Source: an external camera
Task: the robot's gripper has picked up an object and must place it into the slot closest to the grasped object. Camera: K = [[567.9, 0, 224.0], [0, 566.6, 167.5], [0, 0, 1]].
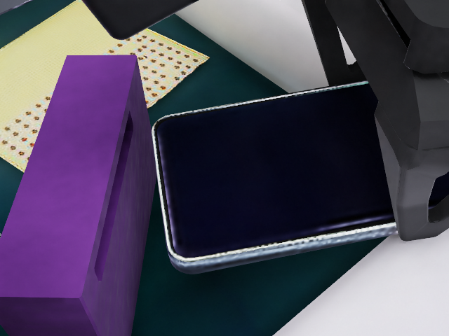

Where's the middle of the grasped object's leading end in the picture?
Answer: (159, 191)
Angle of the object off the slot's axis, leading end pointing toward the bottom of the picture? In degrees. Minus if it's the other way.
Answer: 11
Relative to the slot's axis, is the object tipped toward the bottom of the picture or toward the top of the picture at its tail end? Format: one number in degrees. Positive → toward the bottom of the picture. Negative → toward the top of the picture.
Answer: -11
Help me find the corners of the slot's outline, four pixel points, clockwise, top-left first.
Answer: (129, 109), (133, 127), (100, 285), (93, 269)
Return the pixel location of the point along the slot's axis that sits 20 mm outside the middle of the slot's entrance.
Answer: (166, 189)
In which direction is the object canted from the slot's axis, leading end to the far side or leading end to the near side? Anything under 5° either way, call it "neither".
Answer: Near side
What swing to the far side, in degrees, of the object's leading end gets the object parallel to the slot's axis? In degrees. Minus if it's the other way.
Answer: 7
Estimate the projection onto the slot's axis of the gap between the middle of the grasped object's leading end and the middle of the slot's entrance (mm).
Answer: 16.1
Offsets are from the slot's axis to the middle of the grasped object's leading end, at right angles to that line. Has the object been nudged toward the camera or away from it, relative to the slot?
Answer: Away from it
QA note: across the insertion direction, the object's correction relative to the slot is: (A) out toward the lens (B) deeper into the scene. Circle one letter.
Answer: A
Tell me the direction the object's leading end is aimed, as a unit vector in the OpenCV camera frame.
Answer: [-0.98, 0.18, -0.06]
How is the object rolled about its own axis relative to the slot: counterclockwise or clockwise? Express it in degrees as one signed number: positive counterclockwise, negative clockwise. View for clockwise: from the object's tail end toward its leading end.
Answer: 0
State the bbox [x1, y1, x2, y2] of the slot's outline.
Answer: [93, 109, 133, 285]
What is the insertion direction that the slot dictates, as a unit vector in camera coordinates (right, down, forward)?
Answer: [-1.00, 0.00, 0.06]
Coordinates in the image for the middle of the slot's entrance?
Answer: (116, 188)
